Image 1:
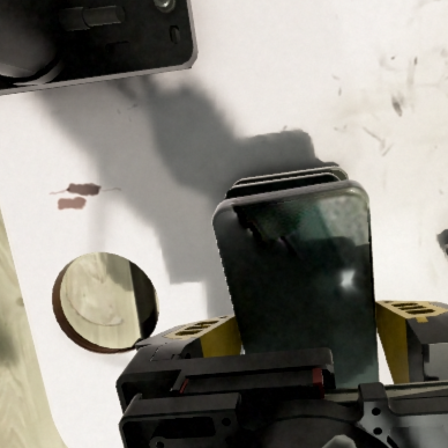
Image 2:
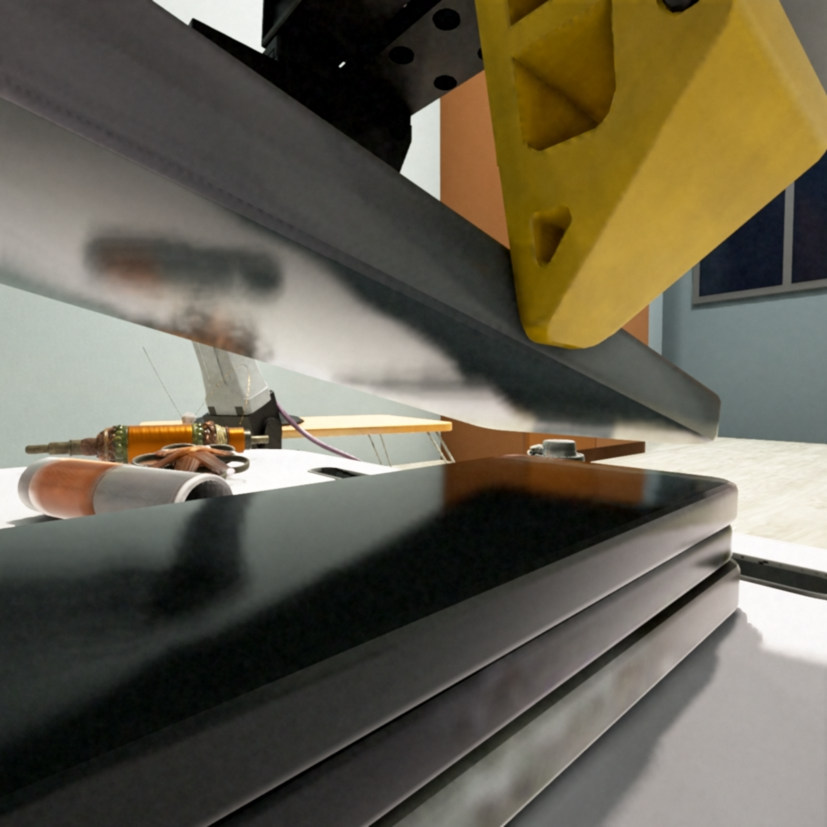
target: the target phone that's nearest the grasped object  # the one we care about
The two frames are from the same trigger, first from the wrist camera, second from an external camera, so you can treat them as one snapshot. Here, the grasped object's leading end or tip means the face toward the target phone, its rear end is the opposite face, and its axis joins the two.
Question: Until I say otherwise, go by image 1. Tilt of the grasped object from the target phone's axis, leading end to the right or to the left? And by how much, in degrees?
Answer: left, 1.2 degrees
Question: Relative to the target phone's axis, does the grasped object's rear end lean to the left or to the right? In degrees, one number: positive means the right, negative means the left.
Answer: +1.2
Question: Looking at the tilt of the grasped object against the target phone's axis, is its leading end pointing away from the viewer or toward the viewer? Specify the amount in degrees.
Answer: toward, 14.0 degrees
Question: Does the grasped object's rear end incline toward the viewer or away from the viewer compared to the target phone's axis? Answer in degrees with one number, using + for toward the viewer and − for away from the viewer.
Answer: -14.0
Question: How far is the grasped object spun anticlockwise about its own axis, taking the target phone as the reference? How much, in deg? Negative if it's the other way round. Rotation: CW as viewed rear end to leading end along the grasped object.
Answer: -0.9
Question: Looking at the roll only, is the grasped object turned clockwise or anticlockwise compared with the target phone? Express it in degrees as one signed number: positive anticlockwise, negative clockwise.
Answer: -0.9
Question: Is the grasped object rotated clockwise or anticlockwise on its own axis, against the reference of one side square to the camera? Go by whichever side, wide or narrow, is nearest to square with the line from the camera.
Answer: anticlockwise
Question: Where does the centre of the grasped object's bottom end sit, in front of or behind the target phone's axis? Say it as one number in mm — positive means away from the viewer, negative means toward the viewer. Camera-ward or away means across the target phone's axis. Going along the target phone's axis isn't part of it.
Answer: -5.2
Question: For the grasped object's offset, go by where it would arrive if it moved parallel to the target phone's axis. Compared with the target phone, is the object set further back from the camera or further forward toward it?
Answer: Further forward
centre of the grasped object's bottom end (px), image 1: (306, 313)
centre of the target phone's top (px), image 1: (299, 302)
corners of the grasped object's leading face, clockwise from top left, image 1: (211, 197), (363, 176), (377, 401), (264, 412)
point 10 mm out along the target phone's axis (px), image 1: (300, 309)
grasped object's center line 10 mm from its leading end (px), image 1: (307, 326)
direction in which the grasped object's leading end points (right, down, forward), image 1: [0.01, -0.40, 0.92]
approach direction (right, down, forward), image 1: [0.04, -0.16, 0.99]
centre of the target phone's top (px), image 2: (420, 503)
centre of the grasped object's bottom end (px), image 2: (388, 368)
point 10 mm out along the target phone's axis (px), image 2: (420, 453)
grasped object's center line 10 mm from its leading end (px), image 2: (397, 320)
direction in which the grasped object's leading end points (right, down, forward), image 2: [-0.18, 0.98, -0.11]
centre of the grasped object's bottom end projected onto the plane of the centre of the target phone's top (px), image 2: (389, 504)
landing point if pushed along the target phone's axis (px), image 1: (304, 294)
